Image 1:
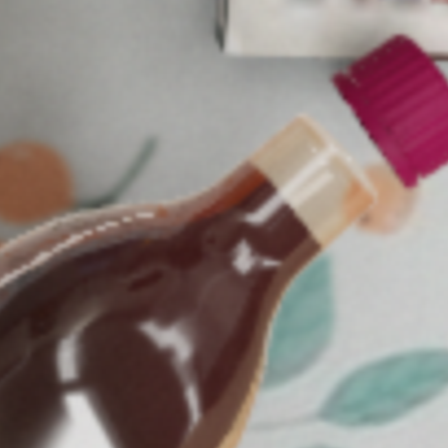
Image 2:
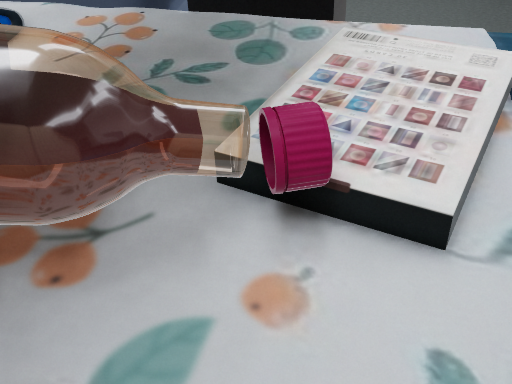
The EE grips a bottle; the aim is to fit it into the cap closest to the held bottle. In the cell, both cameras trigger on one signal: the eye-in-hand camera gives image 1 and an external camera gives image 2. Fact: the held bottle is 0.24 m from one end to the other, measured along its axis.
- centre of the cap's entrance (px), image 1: (369, 133)
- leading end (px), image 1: (337, 156)
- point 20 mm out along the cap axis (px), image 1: (296, 185)
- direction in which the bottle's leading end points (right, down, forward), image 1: [0.73, -0.63, 0.25]
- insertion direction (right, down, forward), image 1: [0.82, -0.58, 0.02]
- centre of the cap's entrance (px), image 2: (267, 151)
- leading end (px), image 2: (241, 141)
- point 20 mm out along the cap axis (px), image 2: (211, 160)
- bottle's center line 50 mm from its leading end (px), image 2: (92, 131)
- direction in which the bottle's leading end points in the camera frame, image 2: [0.96, 0.04, 0.27]
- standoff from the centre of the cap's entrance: 8.6 mm
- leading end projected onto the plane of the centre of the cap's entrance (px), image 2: (265, 137)
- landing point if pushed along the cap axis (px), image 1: (369, 134)

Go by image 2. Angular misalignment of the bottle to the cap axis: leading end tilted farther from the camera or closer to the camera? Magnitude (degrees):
farther, 8 degrees

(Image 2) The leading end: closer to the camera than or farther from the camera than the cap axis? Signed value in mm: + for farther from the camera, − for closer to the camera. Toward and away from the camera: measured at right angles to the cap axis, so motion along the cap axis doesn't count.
-0.5

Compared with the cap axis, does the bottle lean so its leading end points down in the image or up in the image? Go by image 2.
down

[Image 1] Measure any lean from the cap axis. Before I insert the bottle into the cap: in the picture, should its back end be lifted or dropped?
Lifted

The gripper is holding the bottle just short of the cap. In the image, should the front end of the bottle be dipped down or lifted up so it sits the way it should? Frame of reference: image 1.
down
